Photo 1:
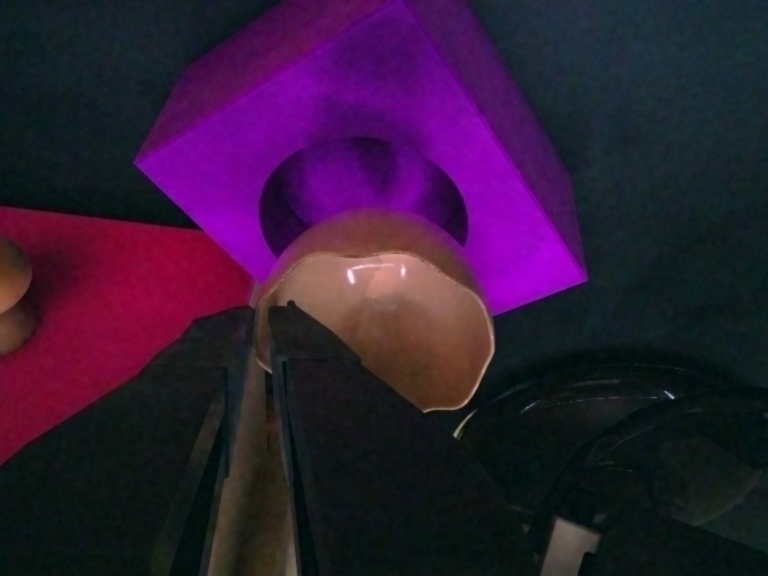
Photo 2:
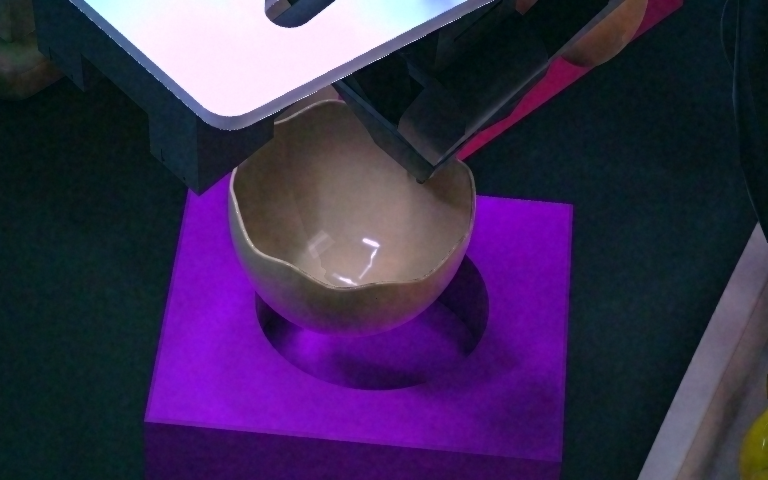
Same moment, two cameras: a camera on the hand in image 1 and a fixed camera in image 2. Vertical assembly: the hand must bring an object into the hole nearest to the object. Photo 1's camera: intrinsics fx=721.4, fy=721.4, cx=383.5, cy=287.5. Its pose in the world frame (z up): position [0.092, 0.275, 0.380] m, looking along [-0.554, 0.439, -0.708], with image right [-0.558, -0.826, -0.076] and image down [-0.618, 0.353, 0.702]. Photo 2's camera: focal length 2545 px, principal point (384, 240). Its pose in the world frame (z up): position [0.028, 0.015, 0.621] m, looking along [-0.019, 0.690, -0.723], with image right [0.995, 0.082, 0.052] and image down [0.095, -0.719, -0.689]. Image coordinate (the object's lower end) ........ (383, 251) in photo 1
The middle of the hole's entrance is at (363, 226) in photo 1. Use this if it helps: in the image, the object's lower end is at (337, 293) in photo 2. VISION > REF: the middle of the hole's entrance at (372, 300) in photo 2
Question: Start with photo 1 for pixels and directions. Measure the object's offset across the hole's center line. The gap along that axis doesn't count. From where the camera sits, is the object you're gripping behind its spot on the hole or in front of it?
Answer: Behind
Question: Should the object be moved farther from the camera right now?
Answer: No
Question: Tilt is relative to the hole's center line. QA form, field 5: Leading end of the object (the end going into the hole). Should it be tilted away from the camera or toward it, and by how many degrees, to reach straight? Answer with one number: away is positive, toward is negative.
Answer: -4.5°
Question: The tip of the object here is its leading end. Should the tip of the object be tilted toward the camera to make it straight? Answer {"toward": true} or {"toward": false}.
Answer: {"toward": true}
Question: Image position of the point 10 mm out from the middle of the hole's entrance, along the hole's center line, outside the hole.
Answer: (358, 258)
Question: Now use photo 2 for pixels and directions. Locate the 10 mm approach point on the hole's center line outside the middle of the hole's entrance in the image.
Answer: (374, 264)
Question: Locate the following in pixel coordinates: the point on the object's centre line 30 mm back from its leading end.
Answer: (354, 189)
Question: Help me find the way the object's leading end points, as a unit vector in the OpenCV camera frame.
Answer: [-0.11, 0.65, 0.75]
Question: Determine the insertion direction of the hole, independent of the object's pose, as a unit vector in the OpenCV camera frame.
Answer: [-0.05, 0.69, 0.72]
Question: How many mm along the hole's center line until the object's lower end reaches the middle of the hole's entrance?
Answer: 2.2 mm
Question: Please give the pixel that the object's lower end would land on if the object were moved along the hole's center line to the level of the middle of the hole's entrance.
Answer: (337, 301)
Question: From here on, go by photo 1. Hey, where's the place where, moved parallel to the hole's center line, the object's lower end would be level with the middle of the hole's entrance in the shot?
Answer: (384, 244)
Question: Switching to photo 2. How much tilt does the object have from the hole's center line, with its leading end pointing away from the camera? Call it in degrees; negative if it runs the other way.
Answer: 2.8
